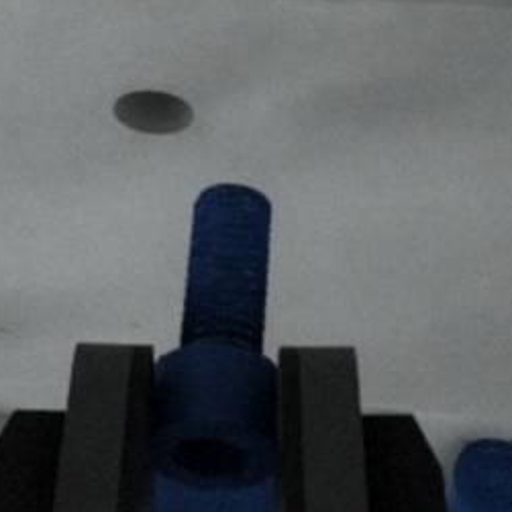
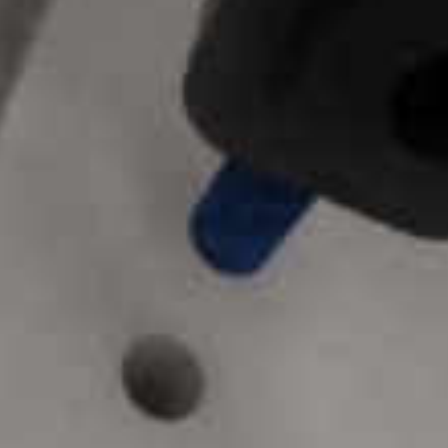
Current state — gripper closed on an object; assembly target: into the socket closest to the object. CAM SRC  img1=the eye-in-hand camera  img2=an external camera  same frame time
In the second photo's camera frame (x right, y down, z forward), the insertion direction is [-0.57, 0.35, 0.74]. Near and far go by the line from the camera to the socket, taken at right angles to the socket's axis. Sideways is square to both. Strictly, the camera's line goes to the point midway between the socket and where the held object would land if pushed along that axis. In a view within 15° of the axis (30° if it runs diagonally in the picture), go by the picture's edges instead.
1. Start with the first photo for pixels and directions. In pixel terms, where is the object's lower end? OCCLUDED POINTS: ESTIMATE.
(233, 203)
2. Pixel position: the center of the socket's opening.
(153, 114)
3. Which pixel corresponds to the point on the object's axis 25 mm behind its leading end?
(214, 421)
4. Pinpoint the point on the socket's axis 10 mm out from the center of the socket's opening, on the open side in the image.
(143, 194)
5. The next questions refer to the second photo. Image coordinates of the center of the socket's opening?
(164, 376)
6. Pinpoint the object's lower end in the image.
(227, 240)
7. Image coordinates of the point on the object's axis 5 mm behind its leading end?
(248, 210)
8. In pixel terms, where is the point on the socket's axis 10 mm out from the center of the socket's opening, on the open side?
(215, 338)
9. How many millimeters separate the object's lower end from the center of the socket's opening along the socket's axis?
11.2 mm
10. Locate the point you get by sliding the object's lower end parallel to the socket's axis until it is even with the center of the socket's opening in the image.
(171, 290)
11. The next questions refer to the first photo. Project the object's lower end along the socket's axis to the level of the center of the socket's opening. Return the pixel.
(241, 112)
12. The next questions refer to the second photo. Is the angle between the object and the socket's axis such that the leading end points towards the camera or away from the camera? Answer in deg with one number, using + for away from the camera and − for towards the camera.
5
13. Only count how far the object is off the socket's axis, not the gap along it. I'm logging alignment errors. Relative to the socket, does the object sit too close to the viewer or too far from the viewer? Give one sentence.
It sits too far from the viewer.
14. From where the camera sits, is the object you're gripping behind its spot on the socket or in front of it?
Behind
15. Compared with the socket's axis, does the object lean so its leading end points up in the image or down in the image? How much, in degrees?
Down, 8 degrees
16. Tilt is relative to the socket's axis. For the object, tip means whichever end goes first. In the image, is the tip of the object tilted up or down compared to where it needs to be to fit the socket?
down
